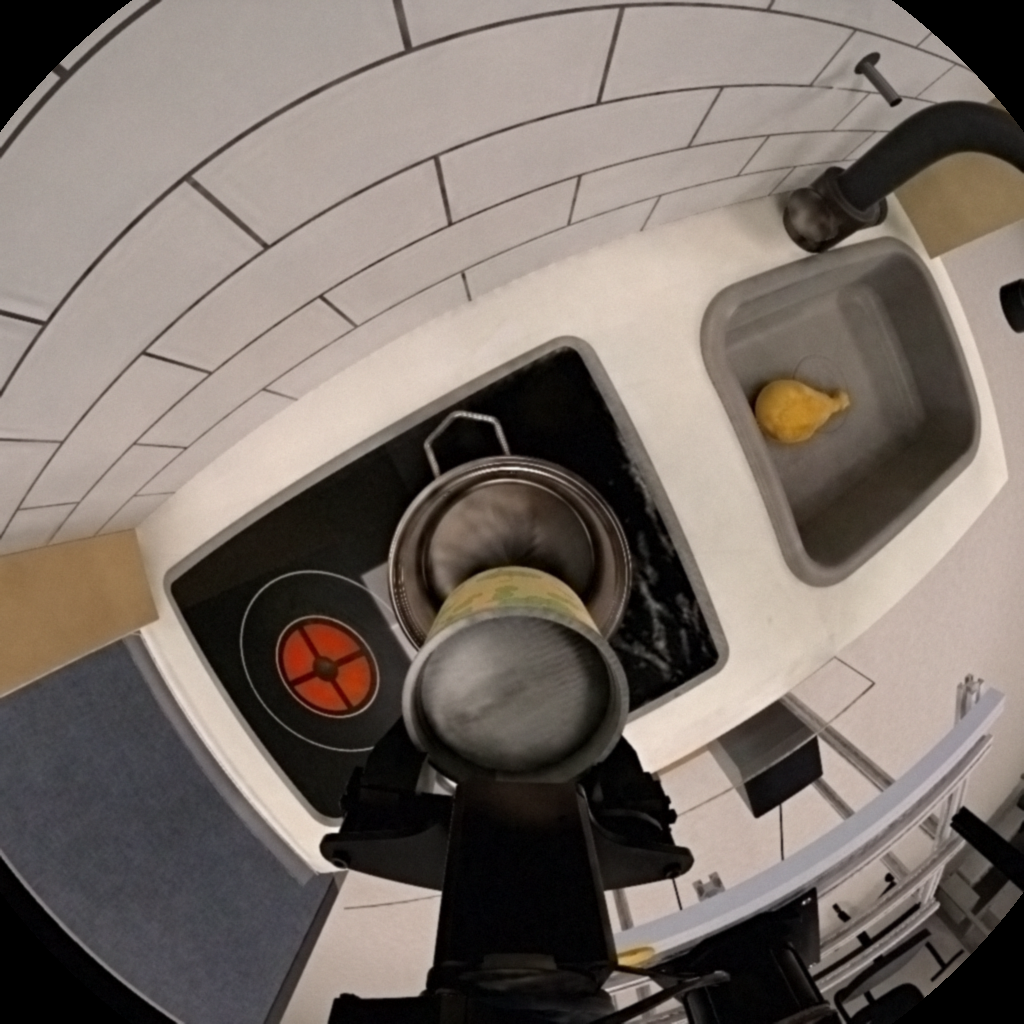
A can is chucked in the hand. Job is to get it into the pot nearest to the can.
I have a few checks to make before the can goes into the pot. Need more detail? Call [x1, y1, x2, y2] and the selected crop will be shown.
[280, 430, 800, 950]
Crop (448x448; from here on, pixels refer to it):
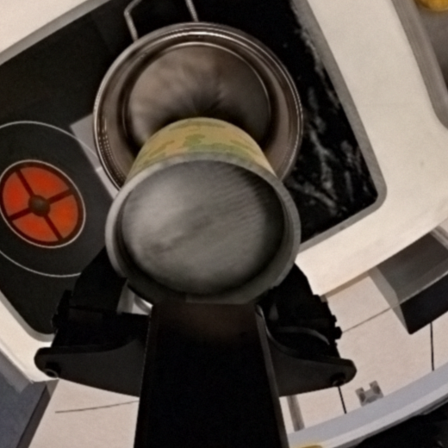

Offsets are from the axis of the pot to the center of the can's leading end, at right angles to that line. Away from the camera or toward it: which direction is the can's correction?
Toward the camera.

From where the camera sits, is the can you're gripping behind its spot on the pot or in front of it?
Behind

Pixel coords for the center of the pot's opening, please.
(198, 131)

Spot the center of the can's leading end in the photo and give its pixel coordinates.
(200, 184)

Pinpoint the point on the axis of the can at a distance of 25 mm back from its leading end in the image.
(201, 207)

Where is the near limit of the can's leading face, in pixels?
(199, 117)

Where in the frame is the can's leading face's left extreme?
(132, 184)

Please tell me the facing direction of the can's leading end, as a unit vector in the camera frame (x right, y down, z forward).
[-0.01, -0.09, 1.00]

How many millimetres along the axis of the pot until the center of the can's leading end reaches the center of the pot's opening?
Unclear when looking along the axis: roughly 0 to 17 mm. A look from the side would settle it.

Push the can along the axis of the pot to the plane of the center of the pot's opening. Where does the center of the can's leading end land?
(200, 182)
